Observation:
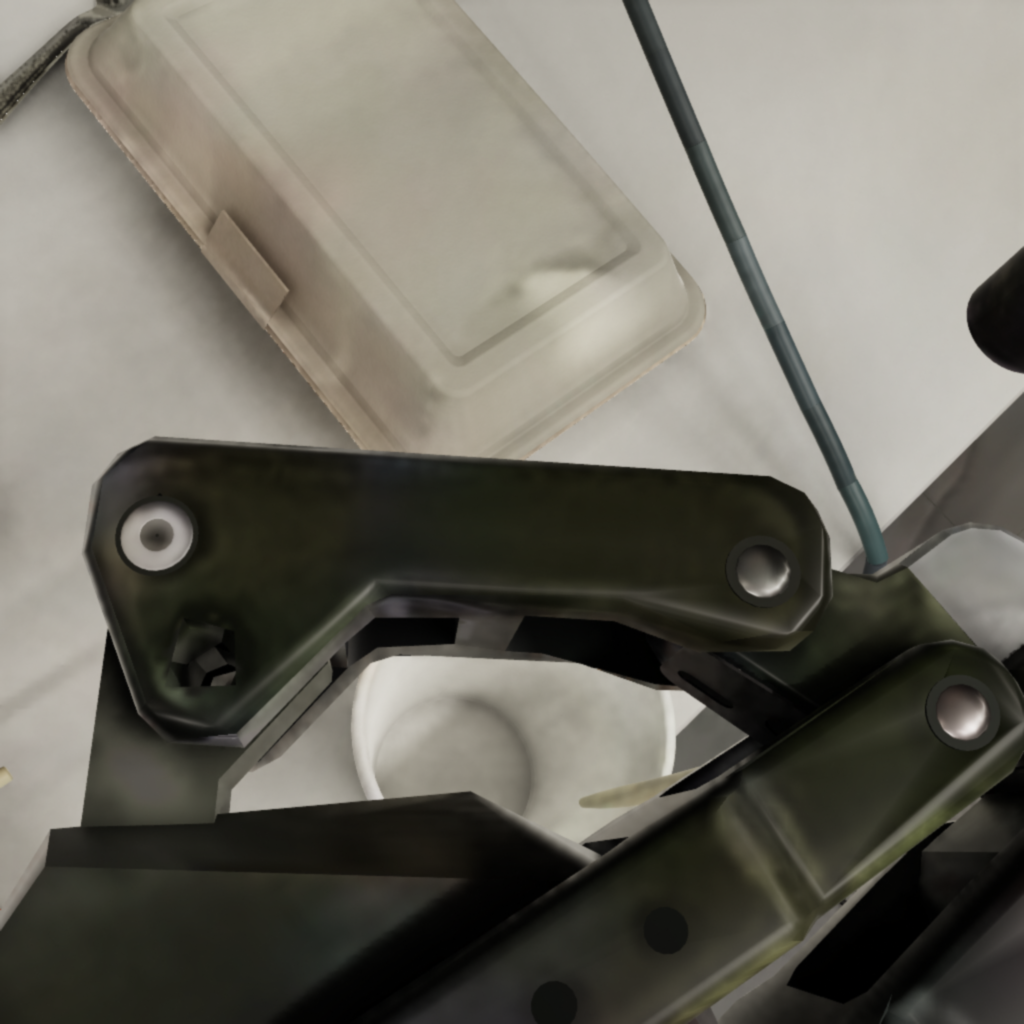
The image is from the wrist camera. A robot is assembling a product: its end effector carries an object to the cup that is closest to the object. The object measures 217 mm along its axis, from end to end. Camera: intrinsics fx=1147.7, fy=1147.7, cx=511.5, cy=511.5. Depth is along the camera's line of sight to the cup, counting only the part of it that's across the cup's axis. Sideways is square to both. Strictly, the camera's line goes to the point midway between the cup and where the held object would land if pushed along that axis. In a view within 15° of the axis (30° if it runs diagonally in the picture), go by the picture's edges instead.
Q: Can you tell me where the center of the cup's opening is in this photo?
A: x=519, y=723
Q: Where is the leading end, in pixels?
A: x=583, y=802
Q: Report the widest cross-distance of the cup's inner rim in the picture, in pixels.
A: 311
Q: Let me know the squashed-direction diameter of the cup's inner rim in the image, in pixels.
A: 296
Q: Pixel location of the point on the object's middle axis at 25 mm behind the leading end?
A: x=611, y=793
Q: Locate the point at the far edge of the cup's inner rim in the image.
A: x=643, y=653
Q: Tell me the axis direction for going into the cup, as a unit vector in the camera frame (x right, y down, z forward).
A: [-0.21, 0.34, 0.92]
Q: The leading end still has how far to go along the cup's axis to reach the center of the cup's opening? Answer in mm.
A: 0.8 mm
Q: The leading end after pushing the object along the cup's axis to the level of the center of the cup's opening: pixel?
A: x=582, y=803
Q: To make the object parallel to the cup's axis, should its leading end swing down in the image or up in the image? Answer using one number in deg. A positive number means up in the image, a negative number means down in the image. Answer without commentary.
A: -1
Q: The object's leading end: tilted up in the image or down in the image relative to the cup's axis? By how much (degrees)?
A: 1 degree up
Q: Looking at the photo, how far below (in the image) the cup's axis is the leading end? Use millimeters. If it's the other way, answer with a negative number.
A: 26.5
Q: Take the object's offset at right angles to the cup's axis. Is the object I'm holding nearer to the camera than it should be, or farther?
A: It's farther than it should be.
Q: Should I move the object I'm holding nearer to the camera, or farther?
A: I should move it nearer.
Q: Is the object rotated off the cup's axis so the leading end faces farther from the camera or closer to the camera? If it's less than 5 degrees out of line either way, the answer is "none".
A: none
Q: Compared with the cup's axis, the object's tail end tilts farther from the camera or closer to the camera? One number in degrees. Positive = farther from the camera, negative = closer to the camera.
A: 0
